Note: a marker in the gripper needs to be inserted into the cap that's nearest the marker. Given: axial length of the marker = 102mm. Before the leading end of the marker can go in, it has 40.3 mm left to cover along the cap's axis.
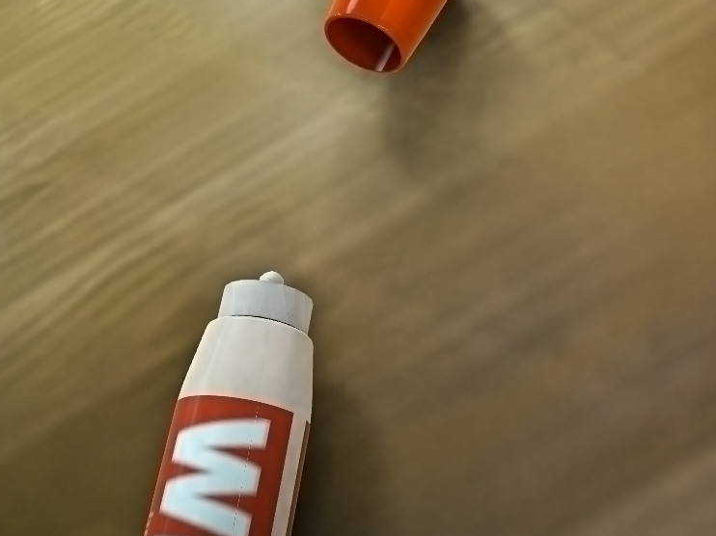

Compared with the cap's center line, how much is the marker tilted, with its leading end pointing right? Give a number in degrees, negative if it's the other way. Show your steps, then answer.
Leading end at (273, 272)
30 mm back along its center line: (227, 490)
If it were straight, that would be at (168, 472)
The difference has a component of 60.6 px right
At about 7.76 px/mm, that's 60.6 / 7.76 = 7.8 mm
Its tail end leans asin(7.8 / 30) = 15° that way, so its leading end points left
Answer: -15

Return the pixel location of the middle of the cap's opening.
(363, 45)

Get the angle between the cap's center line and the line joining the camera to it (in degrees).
58 degrees

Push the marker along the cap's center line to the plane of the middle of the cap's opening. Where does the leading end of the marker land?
(385, 60)

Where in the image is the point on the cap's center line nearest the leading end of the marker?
(248, 256)
